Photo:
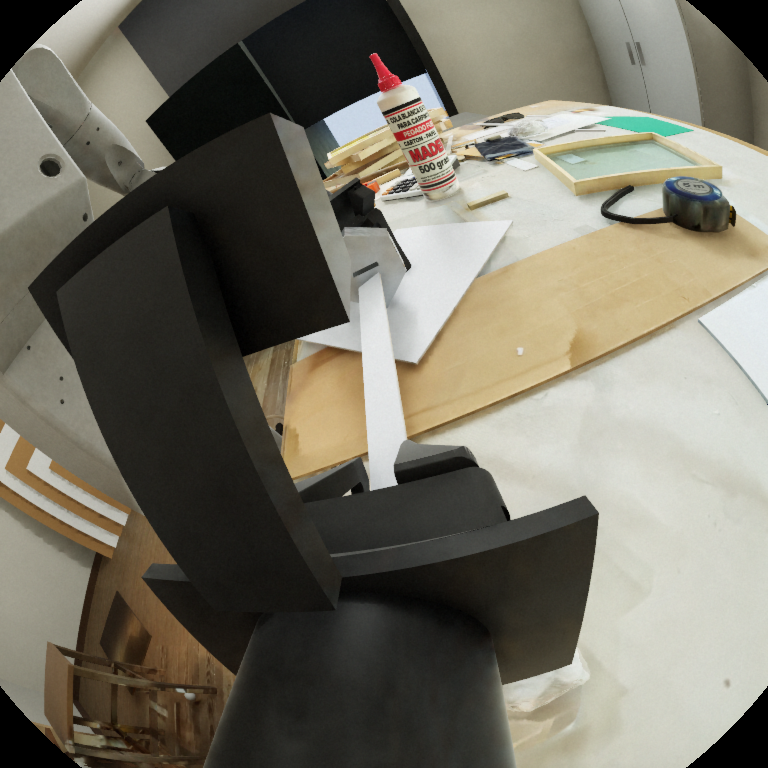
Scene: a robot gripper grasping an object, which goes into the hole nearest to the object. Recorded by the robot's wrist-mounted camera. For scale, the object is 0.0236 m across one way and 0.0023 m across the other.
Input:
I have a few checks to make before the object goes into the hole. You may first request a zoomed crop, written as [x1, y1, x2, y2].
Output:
[320, 250, 420, 350]
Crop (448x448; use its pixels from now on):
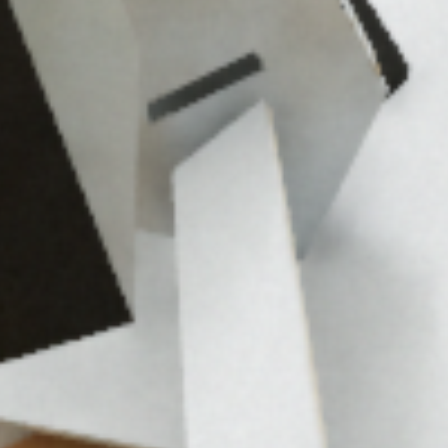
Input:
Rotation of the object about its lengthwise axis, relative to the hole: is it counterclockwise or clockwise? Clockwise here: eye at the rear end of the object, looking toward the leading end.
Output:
Counterclockwise
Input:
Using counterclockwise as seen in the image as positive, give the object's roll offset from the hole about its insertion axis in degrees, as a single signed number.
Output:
15
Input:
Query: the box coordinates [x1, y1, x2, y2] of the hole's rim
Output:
[138, 51, 265, 124]
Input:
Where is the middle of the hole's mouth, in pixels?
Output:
(201, 88)
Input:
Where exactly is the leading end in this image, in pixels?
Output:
(220, 139)
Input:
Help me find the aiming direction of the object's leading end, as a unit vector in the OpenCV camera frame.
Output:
[-0.09, -0.72, 0.69]
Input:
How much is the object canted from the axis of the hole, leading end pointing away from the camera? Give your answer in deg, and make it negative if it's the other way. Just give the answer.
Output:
-1
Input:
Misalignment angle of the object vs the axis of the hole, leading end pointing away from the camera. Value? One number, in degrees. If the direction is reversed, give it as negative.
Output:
-1
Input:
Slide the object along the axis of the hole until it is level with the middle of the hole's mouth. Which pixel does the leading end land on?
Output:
(219, 132)
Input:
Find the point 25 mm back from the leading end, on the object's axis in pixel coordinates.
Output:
(227, 203)
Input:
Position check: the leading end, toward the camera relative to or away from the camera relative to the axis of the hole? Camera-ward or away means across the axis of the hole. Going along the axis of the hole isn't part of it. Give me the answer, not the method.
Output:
Away
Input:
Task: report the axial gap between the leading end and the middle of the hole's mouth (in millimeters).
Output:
3
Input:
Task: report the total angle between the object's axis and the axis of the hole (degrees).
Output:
1
